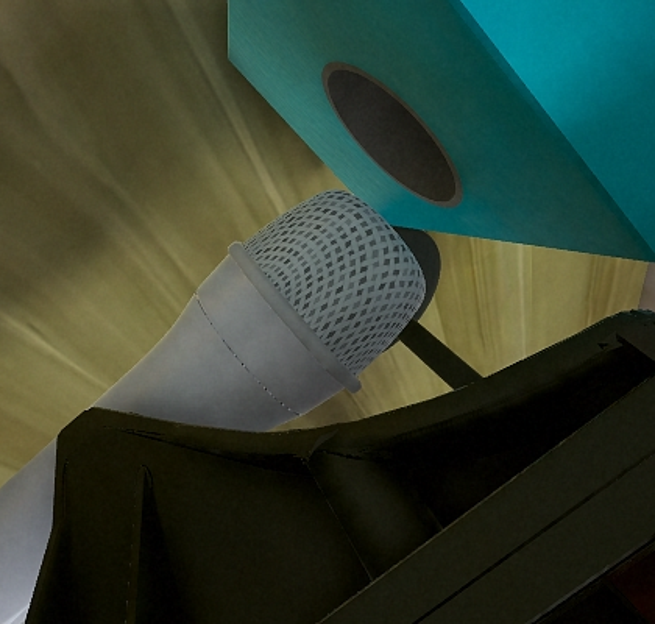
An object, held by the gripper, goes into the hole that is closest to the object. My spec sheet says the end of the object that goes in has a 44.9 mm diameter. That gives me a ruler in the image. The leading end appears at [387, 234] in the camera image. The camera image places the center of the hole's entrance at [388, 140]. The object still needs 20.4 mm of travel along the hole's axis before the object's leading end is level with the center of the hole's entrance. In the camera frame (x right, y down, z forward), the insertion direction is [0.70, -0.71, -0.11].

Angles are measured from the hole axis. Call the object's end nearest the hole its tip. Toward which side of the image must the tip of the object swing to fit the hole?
Left
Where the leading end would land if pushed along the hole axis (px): [445, 176]
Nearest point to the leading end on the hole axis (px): [336, 194]
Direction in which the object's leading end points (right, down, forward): [0.75, -0.65, -0.09]

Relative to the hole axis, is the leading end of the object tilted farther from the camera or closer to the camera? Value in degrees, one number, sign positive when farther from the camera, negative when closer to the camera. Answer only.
1

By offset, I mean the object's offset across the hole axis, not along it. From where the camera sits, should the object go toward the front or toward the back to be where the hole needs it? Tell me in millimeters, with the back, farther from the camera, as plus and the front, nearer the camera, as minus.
+11.1 mm
